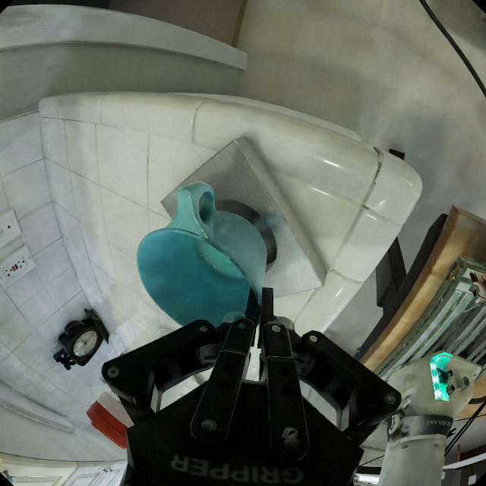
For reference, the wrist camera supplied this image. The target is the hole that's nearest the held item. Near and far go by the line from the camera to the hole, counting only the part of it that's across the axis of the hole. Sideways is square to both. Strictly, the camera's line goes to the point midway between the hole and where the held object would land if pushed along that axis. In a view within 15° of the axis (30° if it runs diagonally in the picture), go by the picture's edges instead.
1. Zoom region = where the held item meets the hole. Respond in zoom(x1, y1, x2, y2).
zoom(150, 170, 300, 320)
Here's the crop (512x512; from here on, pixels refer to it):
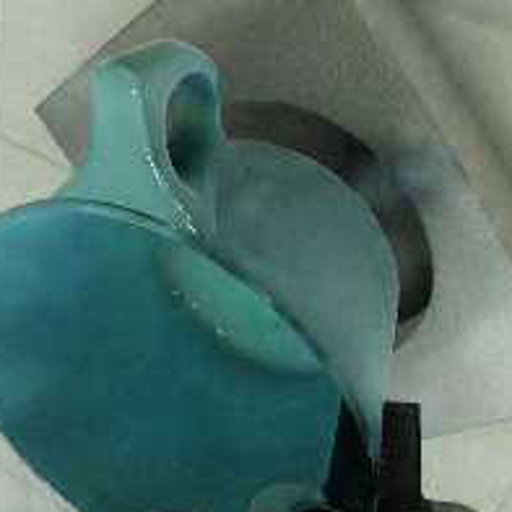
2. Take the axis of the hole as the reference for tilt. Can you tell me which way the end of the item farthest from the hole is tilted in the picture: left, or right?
Right
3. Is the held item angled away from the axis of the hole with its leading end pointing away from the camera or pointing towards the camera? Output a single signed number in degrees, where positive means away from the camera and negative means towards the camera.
2.4
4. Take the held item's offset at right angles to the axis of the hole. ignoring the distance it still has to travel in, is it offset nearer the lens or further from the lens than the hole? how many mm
further from the lens, 3.5 mm
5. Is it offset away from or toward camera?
Away
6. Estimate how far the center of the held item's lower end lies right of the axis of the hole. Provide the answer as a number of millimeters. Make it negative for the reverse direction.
-0.3
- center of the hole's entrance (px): (287, 244)
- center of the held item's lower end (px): (271, 259)
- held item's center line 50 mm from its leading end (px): (175, 383)
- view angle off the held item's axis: 41.0 deg
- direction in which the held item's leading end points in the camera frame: [0.36, -0.51, 0.78]
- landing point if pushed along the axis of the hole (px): (279, 251)
